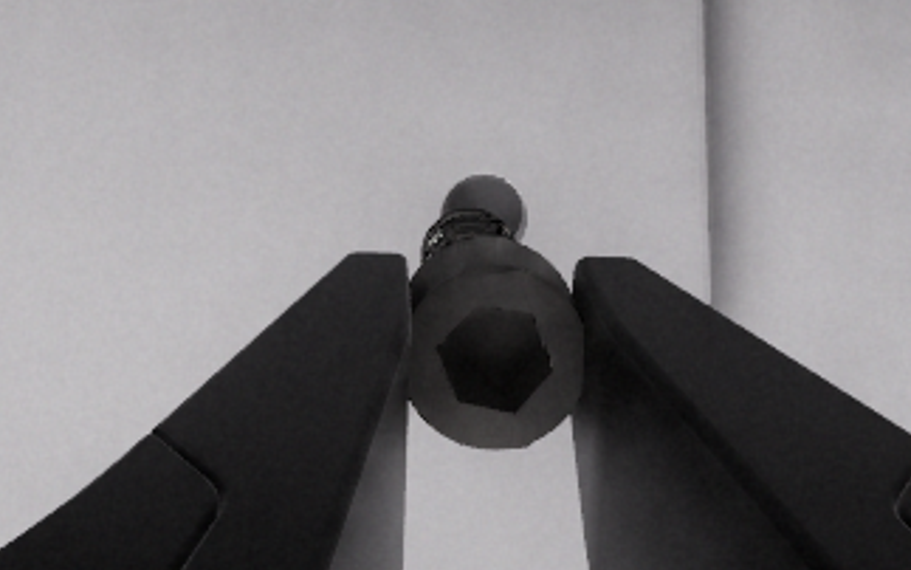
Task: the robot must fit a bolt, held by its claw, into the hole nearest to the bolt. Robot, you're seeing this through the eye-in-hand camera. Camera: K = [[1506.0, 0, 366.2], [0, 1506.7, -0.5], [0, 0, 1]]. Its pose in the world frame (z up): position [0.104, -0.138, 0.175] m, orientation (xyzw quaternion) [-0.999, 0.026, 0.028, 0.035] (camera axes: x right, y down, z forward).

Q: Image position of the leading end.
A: (468, 253)
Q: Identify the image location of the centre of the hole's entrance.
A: (484, 216)
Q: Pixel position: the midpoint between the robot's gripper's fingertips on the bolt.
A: (466, 326)
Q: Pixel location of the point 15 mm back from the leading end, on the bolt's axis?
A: (481, 303)
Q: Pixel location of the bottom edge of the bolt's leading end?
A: (468, 301)
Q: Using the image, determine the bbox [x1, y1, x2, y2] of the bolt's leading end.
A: [420, 206, 516, 301]
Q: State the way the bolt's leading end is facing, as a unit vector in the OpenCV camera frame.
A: [0.00, -0.08, 1.00]
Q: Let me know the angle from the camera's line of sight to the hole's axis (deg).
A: 4°
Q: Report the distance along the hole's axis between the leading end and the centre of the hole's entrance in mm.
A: Can't tell exactly from nearly end-on: probably 23 to 40 mm. A side view would help.
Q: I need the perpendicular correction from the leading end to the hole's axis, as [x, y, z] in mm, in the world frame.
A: [2.0, 0.8, 0.0]
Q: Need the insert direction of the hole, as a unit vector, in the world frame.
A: [0.00, 0.00, -1.00]
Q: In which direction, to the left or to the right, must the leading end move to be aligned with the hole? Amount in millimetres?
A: right, 2.0 mm
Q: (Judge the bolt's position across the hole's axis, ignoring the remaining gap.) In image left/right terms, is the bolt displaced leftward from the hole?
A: Yes
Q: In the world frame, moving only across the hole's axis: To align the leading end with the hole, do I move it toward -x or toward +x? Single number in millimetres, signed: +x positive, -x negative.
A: 2.0
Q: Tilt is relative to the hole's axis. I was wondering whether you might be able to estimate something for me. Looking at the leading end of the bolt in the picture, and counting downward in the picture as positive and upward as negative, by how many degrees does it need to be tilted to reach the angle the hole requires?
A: +8°
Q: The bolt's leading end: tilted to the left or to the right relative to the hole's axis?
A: left
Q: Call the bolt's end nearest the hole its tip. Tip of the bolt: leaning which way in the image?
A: Left
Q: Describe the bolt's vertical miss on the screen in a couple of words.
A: Too far down
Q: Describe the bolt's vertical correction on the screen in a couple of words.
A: Move it up
